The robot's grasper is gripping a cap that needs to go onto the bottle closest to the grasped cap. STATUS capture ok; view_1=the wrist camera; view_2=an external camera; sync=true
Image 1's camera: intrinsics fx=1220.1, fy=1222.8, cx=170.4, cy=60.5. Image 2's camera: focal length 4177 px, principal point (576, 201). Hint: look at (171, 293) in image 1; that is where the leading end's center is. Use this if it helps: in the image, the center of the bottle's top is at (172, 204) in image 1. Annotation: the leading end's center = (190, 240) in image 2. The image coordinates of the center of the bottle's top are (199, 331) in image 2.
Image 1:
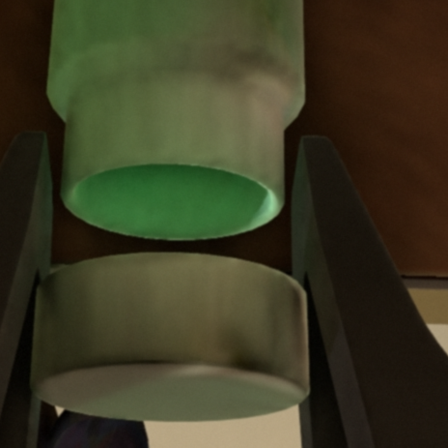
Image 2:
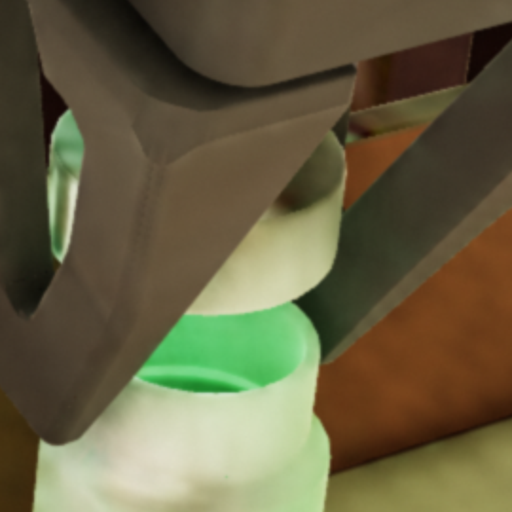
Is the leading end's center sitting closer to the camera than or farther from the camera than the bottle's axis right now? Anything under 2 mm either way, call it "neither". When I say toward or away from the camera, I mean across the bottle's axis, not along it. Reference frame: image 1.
farther

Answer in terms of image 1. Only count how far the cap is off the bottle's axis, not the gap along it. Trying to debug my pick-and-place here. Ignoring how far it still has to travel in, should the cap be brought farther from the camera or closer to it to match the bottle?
Closer

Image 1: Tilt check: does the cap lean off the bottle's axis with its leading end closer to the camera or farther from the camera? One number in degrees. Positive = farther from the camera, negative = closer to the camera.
-0.2
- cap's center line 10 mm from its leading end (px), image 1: (169, 386)
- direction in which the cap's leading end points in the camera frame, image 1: [0.02, -0.89, 0.46]
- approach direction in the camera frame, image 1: [0.03, -0.89, 0.46]
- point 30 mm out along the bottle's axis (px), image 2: (230, 73)
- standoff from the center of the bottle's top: 9.3 mm
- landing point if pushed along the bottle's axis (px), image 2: (181, 318)
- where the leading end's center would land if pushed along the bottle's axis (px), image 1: (173, 213)
